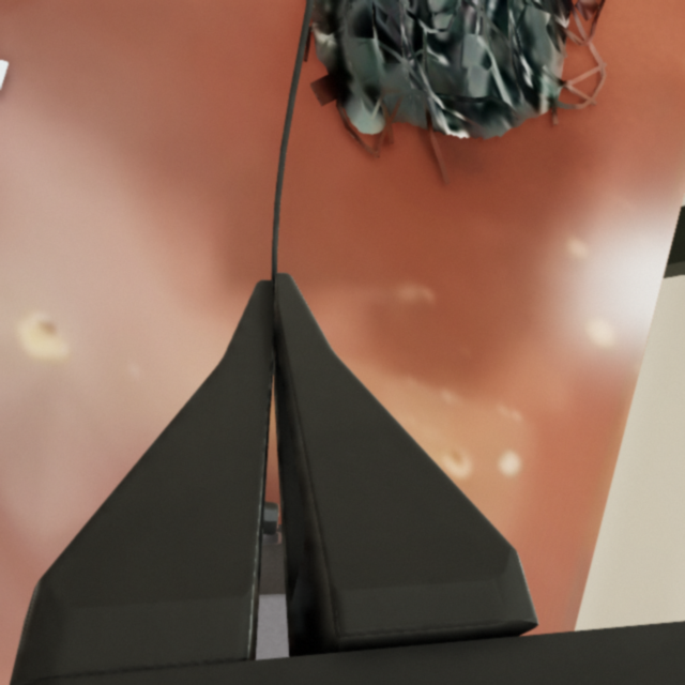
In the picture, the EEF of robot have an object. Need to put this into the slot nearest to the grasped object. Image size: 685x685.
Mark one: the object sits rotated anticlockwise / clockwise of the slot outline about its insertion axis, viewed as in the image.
clockwise
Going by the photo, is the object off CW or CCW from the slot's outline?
It's off 9° CW.
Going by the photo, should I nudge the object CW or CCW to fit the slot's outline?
Nudge it 9° CCW.
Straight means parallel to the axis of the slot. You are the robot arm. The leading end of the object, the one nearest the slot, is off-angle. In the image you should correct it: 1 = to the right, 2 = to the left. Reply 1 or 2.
1
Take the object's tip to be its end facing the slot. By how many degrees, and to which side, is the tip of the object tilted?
3° to the left
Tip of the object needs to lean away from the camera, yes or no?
No
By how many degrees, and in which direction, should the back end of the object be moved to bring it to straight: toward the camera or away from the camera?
10°, away from the camera
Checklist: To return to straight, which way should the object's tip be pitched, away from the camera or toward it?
The tip should be pitched 10° toward the camera.
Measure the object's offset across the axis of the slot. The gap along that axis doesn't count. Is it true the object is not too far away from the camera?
No
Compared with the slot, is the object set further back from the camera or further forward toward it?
Further back
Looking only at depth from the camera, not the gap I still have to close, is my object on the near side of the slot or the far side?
It's on the far side.
